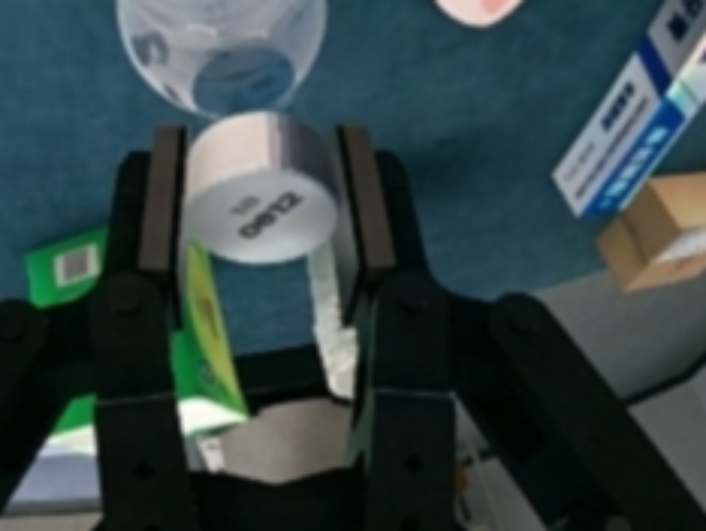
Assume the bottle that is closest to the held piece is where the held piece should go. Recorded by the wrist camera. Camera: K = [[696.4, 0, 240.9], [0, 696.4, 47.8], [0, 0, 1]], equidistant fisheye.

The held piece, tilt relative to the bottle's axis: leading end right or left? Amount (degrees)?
Right, 10°

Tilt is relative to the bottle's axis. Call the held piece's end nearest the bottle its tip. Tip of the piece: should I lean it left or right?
Left.

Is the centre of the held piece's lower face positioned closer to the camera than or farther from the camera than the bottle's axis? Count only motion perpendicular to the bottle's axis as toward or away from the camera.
Closer

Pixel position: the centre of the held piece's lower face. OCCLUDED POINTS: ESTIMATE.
(261, 161)

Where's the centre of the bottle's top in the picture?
(255, 125)

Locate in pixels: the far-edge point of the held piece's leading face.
(273, 206)

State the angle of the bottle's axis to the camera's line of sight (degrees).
46°

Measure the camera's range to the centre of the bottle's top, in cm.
15.8 cm

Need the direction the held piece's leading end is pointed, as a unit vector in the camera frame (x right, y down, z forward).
[-0.01, -0.62, 0.79]

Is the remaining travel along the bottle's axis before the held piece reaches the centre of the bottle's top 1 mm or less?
No

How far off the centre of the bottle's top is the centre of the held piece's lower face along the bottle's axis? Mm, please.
14 mm

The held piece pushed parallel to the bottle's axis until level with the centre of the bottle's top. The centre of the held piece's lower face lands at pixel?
(248, 115)
